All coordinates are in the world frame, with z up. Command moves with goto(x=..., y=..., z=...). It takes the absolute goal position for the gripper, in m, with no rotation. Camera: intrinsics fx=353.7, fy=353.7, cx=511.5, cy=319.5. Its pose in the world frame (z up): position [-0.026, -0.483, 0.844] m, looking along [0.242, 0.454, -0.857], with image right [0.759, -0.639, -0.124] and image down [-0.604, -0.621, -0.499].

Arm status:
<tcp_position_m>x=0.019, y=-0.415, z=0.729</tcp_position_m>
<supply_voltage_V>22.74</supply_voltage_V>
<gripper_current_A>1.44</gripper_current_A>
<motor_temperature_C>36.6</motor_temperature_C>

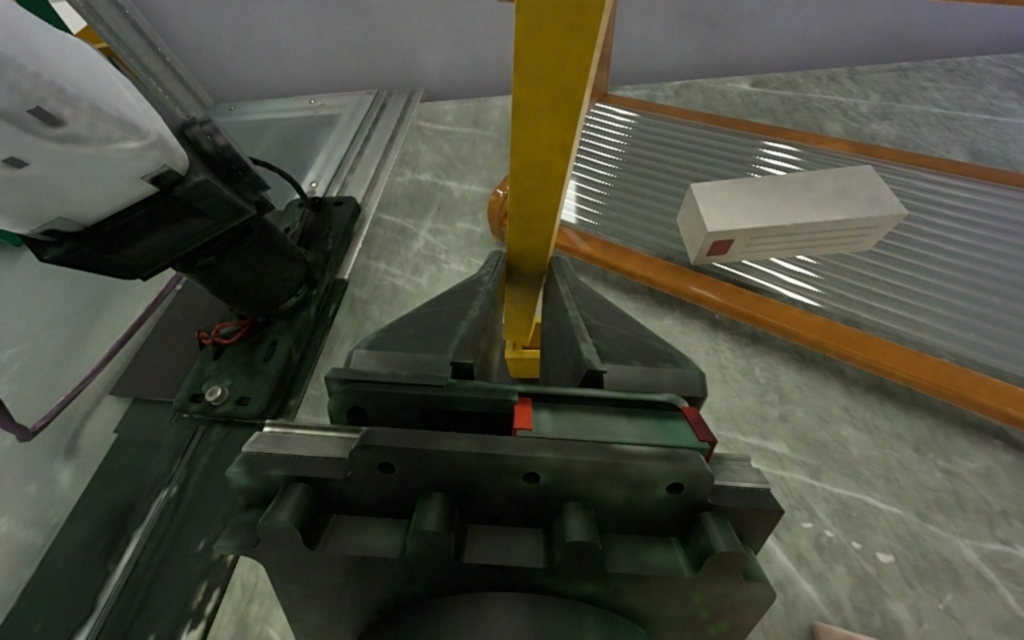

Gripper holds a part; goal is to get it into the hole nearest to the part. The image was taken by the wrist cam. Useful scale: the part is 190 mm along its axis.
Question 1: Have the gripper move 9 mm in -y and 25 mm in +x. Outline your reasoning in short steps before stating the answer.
Now at x=0.019, y=-0.415, z=0.729
Move by x=0.025, y=-0.009, z=0.000
x: 0.019 + 0.025 = 0.044
y: -0.415 - 0.009 = -0.424
z: 0.729 + 0.000 = 0.729
=> goto(x=0.044, y=-0.424, z=0.729)

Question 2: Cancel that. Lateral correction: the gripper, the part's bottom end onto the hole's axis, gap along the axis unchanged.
goto(x=0.023, y=-0.419, z=0.729)
